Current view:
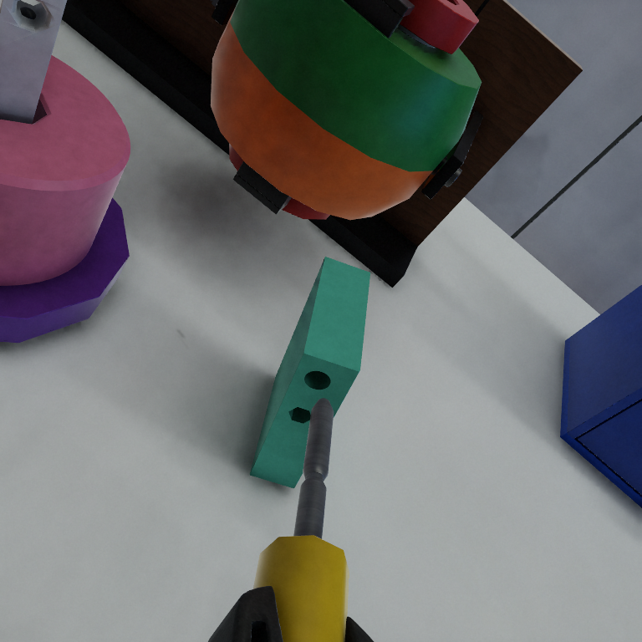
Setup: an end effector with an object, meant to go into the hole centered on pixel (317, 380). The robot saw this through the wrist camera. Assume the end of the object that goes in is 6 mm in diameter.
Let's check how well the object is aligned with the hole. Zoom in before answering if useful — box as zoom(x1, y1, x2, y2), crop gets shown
zoom(220, 270, 490, 540)
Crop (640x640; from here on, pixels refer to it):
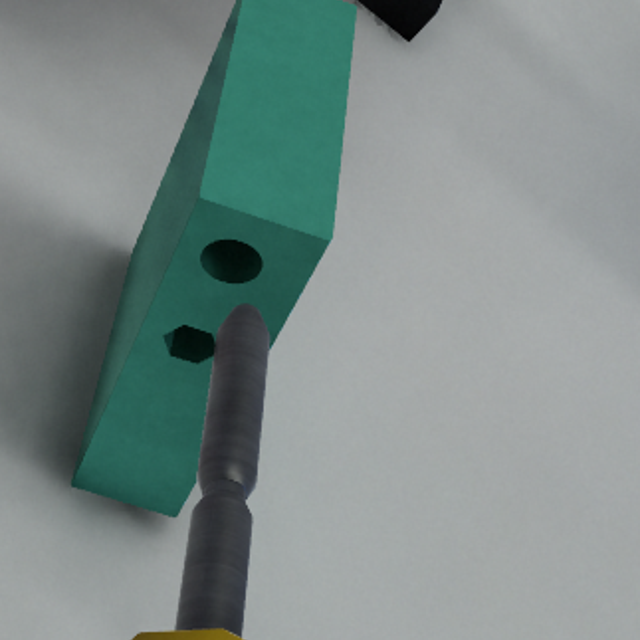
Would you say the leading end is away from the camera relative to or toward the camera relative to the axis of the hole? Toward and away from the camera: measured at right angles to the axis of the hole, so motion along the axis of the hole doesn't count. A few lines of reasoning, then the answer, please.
Leading end at x=246, y=313, hole at x=231, y=261
Gap along the axis ≈ 16.7 mm
Pushed straight in, it lands at x=262, y=212
Its miss has a component of 53.6 px toward the camera
Scale that way ≈ 5.58 px/mm
Offset = 53.6 / 5.58 = 9.6 mm
Answer: Toward
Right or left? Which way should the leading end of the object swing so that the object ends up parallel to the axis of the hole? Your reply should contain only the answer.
Right
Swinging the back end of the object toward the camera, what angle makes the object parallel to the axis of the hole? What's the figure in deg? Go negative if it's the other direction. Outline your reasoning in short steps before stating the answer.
Leading end at x=246, y=313
30 mm back along its center line: x=221, y=523
If it were straight, that would be at x=208, y=542
The difference has a component of 19.4 px toward the camera
At about 5.81 px/mm, that's 19.4 / 5.81 = 3.3 mm
Its back end leans asin(3.3 / 30) = 6° that way, so its leading end points away from the camera
Answer: -6
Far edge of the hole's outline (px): x=227, y=283
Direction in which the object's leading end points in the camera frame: [0.08, -0.55, 0.83]
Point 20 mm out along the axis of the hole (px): x=208, y=383
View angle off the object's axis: 42°
